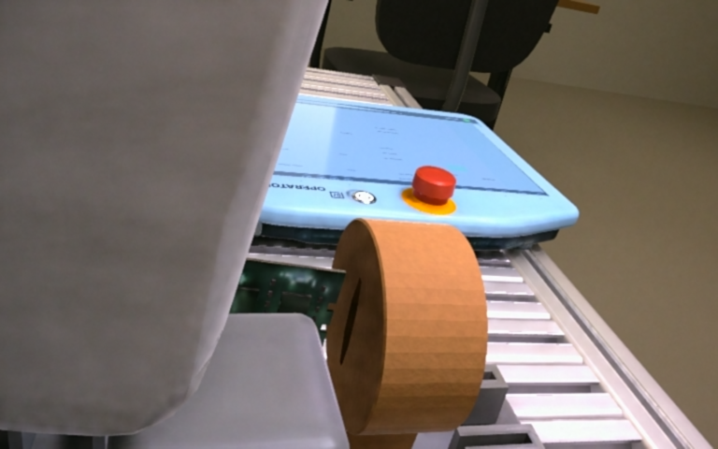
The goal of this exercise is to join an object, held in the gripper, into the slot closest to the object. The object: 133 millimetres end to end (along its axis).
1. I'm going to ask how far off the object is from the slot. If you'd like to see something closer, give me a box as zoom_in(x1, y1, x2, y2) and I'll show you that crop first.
zoom_in(210, 230, 390, 410)
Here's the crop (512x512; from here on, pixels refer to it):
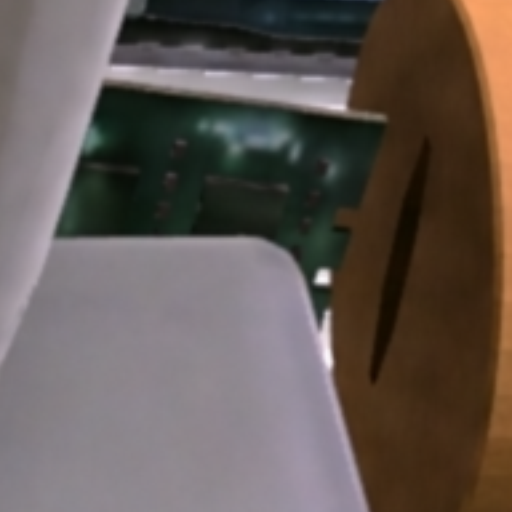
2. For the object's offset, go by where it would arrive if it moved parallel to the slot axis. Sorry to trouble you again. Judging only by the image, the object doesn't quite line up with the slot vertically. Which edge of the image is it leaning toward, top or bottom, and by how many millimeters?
Top, 3.1 mm
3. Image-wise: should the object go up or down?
Down
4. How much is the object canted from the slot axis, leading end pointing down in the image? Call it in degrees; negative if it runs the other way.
5
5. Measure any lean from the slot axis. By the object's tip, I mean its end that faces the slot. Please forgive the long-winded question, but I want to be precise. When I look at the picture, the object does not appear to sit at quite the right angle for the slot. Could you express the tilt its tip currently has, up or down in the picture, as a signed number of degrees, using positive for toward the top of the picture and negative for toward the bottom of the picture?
-5°
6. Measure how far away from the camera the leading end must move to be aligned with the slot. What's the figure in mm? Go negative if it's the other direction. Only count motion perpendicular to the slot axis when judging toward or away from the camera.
3.0
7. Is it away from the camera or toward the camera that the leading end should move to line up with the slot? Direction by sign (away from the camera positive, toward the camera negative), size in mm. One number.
3.0
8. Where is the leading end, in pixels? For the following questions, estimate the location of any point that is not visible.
(350,234)
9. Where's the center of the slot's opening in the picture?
(398,265)
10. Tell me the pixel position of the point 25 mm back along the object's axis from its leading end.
(108,207)
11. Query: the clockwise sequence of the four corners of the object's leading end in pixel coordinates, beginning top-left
(385,115), (387,122), (316,344), (315,337)
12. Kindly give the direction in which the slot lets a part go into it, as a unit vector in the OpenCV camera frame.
[0.96, 0.06, 0.28]
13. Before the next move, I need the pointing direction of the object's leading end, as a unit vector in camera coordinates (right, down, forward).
[0.95, 0.15, 0.29]
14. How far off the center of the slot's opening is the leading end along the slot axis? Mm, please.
6.1 mm
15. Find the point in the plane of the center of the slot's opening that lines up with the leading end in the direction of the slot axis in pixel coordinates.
(406,235)
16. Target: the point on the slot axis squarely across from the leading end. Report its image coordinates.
(342,264)
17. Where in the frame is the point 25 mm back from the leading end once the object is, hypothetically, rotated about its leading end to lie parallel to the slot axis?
(105,228)
